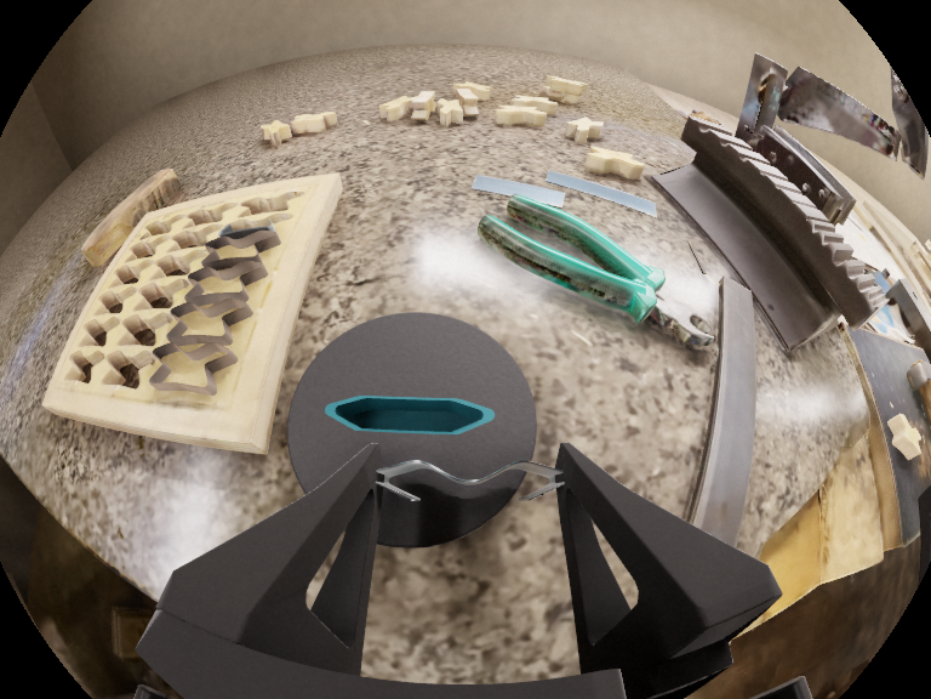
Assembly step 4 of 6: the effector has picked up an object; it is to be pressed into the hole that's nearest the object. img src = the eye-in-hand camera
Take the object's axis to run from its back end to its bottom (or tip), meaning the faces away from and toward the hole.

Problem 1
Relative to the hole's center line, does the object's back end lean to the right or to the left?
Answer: Left

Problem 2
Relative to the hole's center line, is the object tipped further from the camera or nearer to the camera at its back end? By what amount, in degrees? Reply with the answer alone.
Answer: 8° nearer

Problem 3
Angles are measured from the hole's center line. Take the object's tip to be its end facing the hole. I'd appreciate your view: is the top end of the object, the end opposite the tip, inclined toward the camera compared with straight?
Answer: Yes

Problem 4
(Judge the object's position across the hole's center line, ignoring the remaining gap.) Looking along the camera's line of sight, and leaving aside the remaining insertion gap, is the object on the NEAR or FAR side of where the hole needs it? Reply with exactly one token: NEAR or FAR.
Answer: NEAR
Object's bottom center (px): (469, 484)
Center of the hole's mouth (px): (406, 414)
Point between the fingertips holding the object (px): (470, 459)
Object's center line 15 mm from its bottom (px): (469, 482)
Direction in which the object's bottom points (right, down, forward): [0.00, 0.41, 0.91]
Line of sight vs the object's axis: 2°
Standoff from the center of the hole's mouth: 4 mm
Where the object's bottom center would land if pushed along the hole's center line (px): (468, 486)
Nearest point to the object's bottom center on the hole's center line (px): (405, 410)
